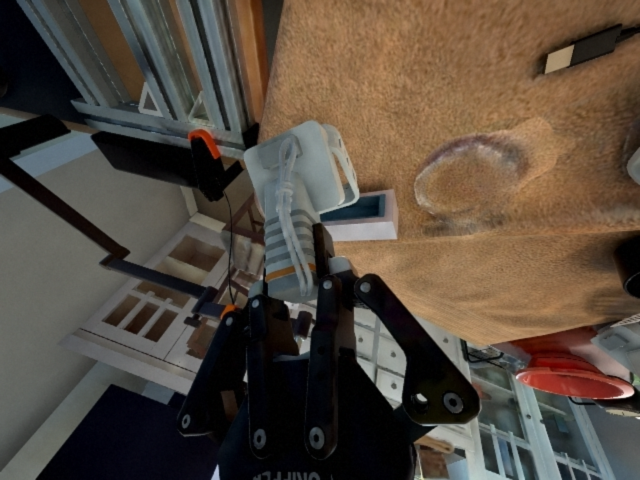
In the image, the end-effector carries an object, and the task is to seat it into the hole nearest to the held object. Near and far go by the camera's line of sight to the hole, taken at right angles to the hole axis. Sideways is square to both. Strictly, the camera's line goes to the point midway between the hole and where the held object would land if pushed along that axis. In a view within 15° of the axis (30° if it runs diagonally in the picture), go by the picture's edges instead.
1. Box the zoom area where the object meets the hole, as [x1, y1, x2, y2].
[230, 70, 420, 260]
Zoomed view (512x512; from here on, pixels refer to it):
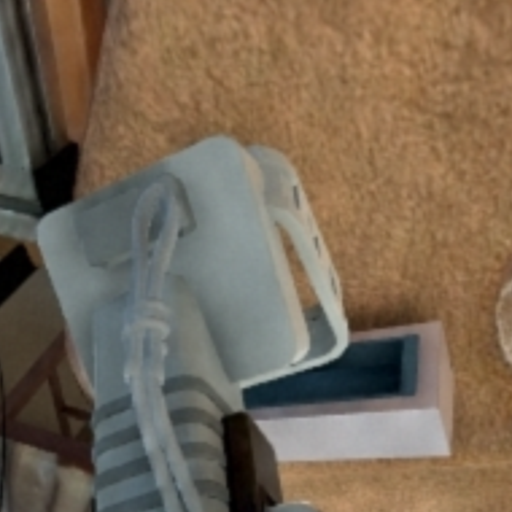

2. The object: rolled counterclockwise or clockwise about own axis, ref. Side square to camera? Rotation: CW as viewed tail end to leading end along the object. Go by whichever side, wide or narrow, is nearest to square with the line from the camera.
Clockwise

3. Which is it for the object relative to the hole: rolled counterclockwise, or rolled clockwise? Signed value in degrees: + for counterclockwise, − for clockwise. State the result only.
13

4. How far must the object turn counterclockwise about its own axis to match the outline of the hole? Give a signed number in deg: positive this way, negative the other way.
-13

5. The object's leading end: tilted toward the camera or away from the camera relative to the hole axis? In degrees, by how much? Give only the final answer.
Away, 5°

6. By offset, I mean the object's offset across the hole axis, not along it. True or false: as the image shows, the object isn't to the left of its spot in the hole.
False

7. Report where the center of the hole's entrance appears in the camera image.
[310, 375]

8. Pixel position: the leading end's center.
[258, 357]

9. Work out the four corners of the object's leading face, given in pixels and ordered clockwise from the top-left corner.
[189, 354], [329, 308], [338, 360], [191, 404]

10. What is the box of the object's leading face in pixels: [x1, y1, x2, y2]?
[189, 308, 338, 404]

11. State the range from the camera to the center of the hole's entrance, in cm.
24.6 cm

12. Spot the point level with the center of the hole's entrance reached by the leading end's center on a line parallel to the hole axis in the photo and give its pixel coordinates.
[281, 394]
